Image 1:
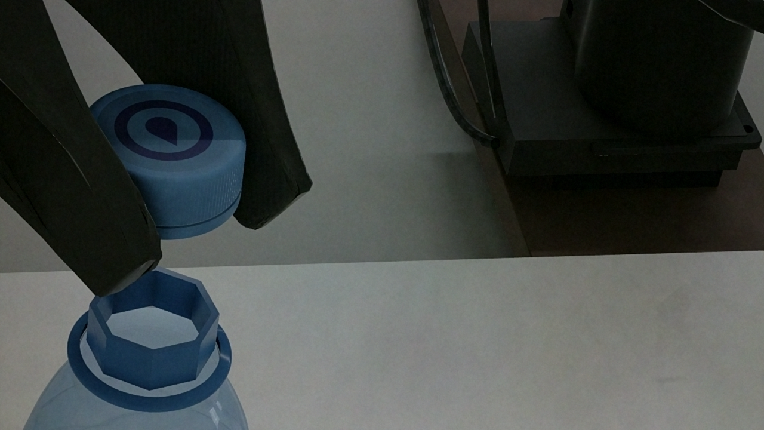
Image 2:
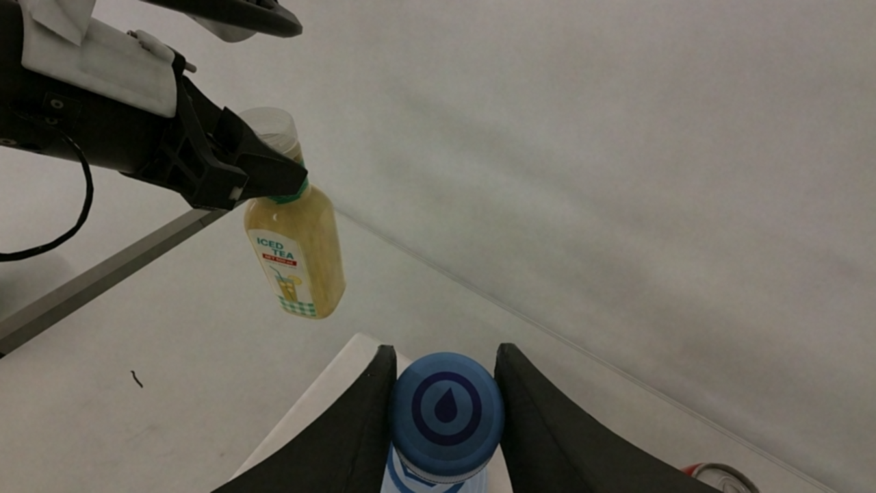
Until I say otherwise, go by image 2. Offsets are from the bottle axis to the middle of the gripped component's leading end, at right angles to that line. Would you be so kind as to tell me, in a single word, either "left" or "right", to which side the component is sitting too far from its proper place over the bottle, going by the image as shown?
right
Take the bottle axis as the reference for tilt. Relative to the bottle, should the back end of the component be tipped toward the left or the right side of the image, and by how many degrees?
Toward the right side, 2 degrees
